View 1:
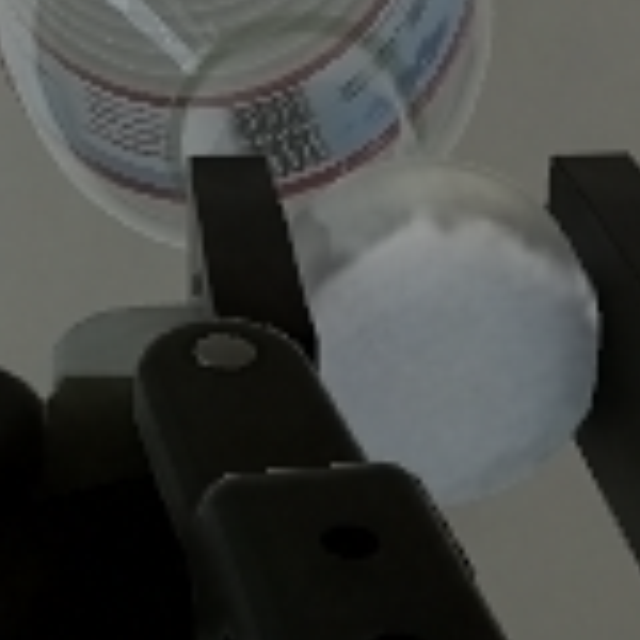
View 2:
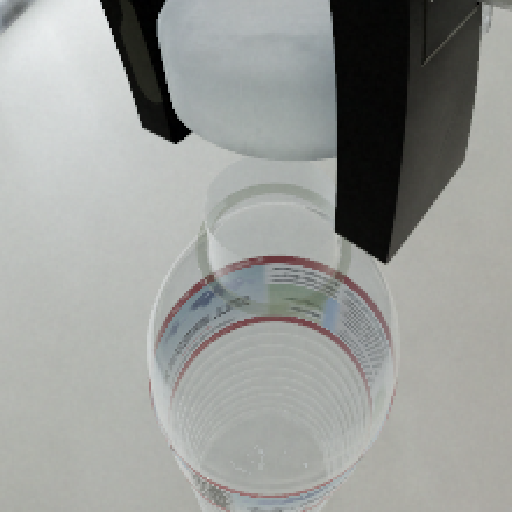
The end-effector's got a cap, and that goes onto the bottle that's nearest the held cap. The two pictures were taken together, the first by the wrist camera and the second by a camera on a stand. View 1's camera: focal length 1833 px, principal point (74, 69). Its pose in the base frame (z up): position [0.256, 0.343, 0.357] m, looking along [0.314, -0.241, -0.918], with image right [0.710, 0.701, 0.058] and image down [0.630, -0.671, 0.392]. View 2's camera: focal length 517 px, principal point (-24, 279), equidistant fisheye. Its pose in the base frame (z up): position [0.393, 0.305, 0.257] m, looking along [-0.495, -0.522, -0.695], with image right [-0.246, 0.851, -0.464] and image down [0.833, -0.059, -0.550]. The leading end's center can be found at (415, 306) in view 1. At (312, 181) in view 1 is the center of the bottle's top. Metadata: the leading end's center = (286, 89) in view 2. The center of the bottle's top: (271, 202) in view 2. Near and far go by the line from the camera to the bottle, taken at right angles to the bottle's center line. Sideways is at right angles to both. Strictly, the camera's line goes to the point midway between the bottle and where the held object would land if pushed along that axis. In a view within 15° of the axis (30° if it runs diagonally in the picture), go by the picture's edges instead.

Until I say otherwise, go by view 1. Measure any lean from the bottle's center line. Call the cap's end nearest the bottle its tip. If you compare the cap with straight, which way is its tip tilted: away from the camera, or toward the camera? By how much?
Away from the camera, 6.3 degrees
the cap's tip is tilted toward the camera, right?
no
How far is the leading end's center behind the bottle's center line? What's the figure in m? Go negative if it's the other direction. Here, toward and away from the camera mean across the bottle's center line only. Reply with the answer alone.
0.0023
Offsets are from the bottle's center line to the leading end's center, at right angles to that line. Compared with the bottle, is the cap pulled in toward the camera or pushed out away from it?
Pushed out
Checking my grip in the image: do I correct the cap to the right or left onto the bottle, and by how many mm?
Left, 4.4 mm
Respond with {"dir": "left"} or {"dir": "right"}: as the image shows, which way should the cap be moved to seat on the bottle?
{"dir": "left"}
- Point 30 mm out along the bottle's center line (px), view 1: (375, 340)
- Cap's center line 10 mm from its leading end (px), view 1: (438, 357)
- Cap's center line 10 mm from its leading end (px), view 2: (278, 10)
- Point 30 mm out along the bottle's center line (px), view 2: (249, 32)
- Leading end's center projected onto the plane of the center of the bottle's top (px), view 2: (294, 220)
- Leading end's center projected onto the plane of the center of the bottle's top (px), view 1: (361, 183)
